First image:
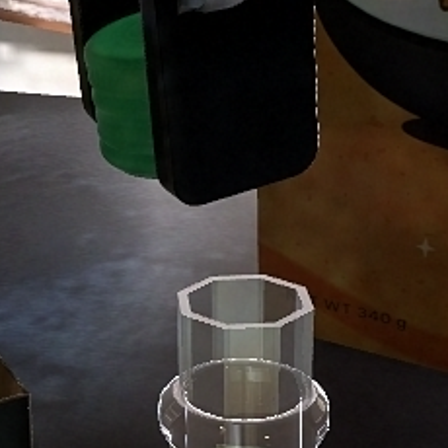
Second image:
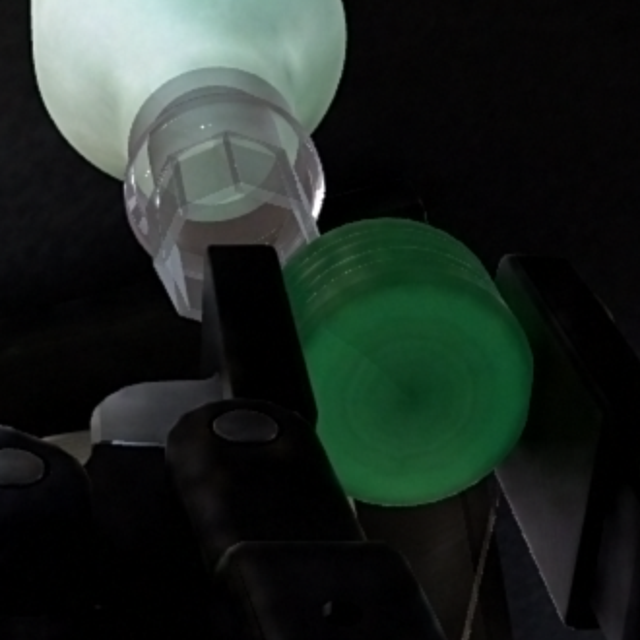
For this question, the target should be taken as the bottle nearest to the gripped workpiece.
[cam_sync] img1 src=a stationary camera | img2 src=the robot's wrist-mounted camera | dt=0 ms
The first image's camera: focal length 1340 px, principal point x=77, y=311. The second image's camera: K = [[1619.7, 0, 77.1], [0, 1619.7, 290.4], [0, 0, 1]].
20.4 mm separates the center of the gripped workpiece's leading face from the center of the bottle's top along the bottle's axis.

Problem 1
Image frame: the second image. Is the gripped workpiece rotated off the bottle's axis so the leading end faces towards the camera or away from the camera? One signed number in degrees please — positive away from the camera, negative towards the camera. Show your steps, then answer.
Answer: Leading end at x=375, y=326
10 mm back along its center line: x=393, y=363
If it were straight, that would be at x=394, y=378
The difference has a component of 13.8 px towards the camera
At about 8.14 px/mm, that's 13.8 / 8.14 = 1.7 mm
Its back end leans asin(1.7 / 10) = 10° that way, so its leading end points away from the camera
Answer: 10
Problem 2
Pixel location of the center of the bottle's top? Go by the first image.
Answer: x=244, y=300
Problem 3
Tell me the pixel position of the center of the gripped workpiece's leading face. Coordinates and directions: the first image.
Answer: x=189, y=146
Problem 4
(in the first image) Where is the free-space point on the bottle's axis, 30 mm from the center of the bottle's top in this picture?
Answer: x=245, y=97
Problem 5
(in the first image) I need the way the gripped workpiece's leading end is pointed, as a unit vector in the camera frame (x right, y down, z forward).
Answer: [0.19, 0.86, 0.48]
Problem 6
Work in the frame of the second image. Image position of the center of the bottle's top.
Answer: x=240, y=259
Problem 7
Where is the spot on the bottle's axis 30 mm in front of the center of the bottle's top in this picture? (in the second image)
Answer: x=274, y=404
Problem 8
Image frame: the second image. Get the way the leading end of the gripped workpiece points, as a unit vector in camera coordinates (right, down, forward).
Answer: [0.00, -0.35, 0.93]
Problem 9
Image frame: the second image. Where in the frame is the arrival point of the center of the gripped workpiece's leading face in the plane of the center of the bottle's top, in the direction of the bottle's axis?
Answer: x=342, y=234
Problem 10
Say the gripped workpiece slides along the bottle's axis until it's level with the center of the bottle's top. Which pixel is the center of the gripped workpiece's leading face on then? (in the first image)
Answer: x=190, y=275
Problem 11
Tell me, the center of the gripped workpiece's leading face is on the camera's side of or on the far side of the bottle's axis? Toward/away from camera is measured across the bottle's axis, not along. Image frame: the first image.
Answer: far side
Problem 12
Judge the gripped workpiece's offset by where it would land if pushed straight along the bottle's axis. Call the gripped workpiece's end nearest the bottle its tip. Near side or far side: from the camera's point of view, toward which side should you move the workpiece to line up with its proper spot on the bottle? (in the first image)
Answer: Near side
